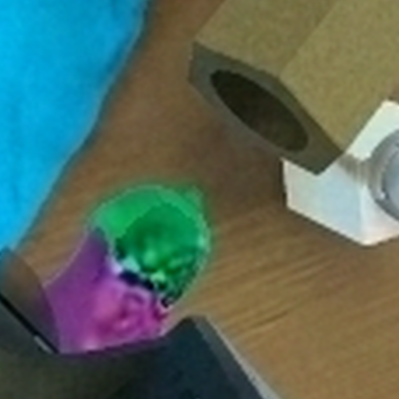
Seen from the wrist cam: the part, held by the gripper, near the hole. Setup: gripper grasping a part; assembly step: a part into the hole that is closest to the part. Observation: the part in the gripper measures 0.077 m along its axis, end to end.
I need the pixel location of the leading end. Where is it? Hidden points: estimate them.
[197, 191]
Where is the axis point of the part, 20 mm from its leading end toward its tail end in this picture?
[138, 256]
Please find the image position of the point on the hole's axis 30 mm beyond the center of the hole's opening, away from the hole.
[183, 209]
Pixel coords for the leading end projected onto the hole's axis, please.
[194, 194]
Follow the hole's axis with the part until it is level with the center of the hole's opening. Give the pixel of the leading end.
[263, 107]
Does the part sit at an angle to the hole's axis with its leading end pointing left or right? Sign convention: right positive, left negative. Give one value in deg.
4
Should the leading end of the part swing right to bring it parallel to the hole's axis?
no
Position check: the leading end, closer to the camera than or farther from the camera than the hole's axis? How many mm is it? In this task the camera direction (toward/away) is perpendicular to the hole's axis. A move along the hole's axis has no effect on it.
Unclear from this view: somewhere between 13.0 mm closer and 2.0 mm closer. A closer look or another angle would help.
